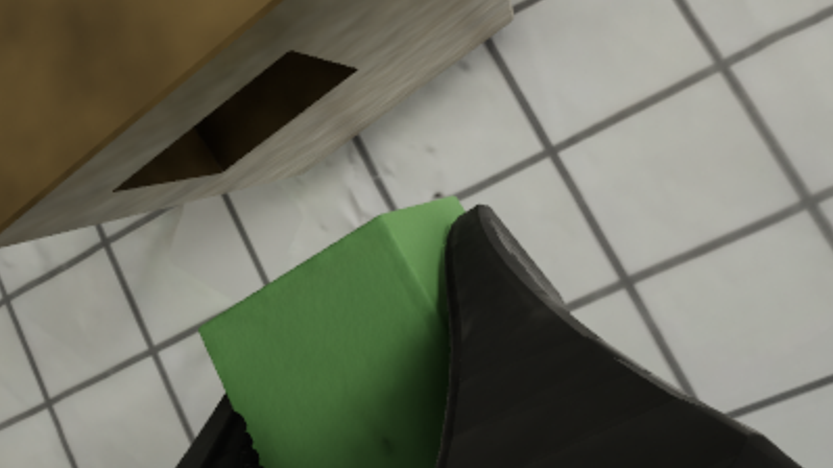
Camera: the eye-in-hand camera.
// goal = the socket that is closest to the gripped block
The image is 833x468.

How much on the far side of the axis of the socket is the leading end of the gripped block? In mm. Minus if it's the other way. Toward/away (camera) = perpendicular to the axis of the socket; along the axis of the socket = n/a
-0.4
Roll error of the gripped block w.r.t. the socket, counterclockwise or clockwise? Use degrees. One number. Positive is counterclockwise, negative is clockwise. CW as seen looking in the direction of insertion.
+6
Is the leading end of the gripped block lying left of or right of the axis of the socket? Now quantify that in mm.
0.3 mm right
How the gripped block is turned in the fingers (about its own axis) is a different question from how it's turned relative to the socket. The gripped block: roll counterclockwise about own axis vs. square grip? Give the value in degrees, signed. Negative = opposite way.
+3
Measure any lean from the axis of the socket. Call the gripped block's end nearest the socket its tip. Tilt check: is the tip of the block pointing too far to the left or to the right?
right
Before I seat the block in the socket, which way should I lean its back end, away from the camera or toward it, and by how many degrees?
Away from the camera, by 5 degrees.
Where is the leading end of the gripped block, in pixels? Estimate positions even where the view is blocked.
(337,254)
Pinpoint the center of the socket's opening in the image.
(249,123)
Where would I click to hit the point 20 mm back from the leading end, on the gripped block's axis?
(402,375)
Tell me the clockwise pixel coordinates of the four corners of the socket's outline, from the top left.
(110,192), (290,49), (359,69), (222,172)
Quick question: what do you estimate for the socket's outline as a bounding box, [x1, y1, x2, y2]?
[110, 49, 359, 192]
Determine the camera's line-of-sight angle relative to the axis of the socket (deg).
76
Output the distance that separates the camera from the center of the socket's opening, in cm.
10.7 cm
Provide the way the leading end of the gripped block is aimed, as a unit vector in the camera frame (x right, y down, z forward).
[-0.47, -0.83, 0.28]
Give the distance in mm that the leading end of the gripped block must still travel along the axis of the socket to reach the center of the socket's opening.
25.7 mm
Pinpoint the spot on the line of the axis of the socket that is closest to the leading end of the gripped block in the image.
(336,255)
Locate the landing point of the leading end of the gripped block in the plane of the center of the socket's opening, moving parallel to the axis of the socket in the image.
(251,121)
